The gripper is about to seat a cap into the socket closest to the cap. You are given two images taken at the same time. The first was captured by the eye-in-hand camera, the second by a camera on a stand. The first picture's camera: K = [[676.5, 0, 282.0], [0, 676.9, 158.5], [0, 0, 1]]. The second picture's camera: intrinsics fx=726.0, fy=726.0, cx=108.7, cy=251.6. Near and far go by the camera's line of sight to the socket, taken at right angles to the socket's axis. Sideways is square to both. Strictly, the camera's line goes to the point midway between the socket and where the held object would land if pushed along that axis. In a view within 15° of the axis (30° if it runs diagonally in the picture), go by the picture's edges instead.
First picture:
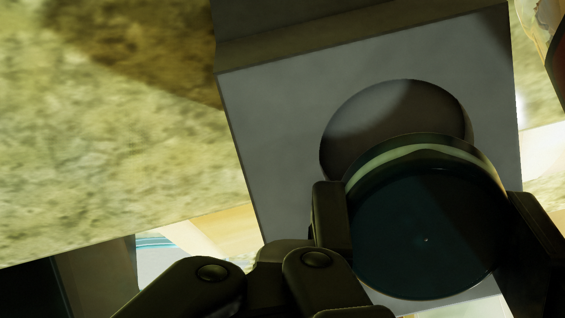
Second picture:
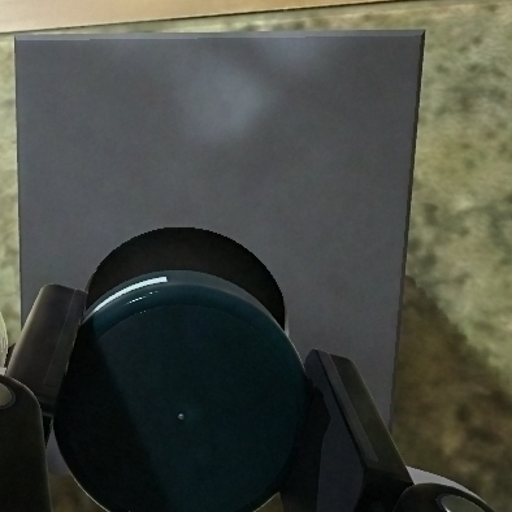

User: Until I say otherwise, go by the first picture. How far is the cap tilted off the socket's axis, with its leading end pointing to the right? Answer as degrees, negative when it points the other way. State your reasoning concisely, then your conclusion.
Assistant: Leading end at x=417, y=203
10 mm back along its center line: x=423, y=227
If it were straight, that would be at x=427, y=225
The difference has a component of 5.1 px to the left
At about 4.32 px/mm, that's 5.1 / 4.32 = 1.2 mm
Its rear end leans asin(1.2 / 10) = 7° that way, so its leading end points to the right
Answer: 7

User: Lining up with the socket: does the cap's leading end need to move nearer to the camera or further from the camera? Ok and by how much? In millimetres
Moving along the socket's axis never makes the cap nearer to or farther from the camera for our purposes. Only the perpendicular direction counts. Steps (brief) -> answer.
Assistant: The first picture: leading end at x=417, y=203, socket at x=396, y=152
The second picture: leading end at x=176, y=384, socket at x=181, y=330
Let g be the gap along the axis, d the offset away from the first picture's camera, and s the offset to the right in the first picture
s ≈ -0.4 mm
In the first picture it looks 13.6 mm out along the axis: 0.49 g + 0.87 d = 13.6
In the second picture it looks 9.3 mm out along the axis: 0.3 g - 0.89 d + 0.33 s = 9.3
Solving: g = 29.1 mm, d = -0.8 mm
Answer: 0.8 mm further

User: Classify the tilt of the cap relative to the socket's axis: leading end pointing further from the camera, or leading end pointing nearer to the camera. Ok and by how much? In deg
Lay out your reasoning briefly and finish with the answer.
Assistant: Leading end at x=417, y=203
10 mm back along its center line: x=423, y=227
If it were straight, that would be at x=427, y=225
The difference has a component of 0.5 px further from the camera
At about 3.51 px/mm, that's 0.5 / 3.51 = 0.1 mm
Its rear end leans asin(0.1 / 10) = 1° that way, so its leading end points nearer to the camera
Answer: 1° nearer
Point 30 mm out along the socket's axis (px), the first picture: x=421, y=207
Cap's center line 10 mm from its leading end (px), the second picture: x=179, y=406
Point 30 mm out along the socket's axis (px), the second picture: x=172, y=383
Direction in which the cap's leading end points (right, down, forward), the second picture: [0.04, -0.16, 0.99]
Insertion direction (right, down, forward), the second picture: [0.15, -0.20, 0.97]
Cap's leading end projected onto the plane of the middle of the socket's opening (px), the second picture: x=184, y=333
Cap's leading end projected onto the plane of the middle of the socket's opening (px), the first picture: x=394, y=150
